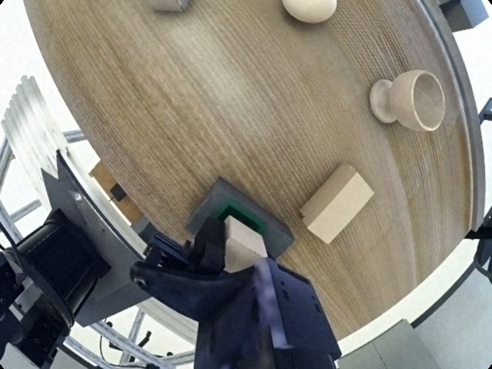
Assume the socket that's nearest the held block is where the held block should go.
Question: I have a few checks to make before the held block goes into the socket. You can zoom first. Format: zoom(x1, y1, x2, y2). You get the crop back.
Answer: zoom(180, 170, 300, 290)
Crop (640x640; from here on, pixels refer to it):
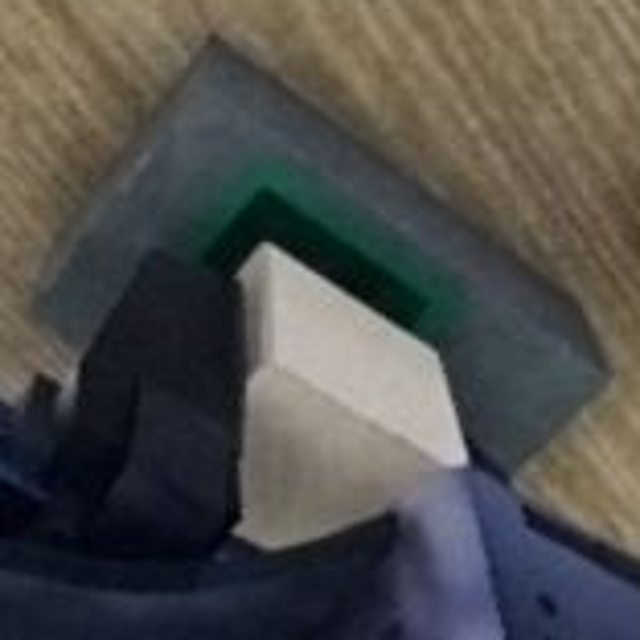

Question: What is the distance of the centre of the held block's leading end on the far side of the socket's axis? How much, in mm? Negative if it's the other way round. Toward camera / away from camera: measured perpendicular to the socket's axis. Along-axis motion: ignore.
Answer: 1.6

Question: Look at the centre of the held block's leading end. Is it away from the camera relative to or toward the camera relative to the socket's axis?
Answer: Away
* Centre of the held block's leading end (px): (290, 374)
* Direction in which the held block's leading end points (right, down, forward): [-0.08, -0.29, 0.95]
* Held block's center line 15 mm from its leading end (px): (294, 436)
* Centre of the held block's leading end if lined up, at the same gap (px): (286, 364)

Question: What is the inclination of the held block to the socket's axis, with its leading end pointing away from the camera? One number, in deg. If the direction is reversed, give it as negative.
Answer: 1

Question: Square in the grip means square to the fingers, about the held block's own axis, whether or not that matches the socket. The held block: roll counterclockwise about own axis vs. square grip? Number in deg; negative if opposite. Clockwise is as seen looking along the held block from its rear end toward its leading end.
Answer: 0
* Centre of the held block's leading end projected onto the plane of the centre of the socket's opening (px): (288, 329)
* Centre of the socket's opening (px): (285, 320)

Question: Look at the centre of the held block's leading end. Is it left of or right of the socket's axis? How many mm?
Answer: Right, 0.5 mm
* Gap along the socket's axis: 12.1 mm
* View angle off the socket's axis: 30°
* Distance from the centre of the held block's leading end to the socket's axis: 1.7 mm
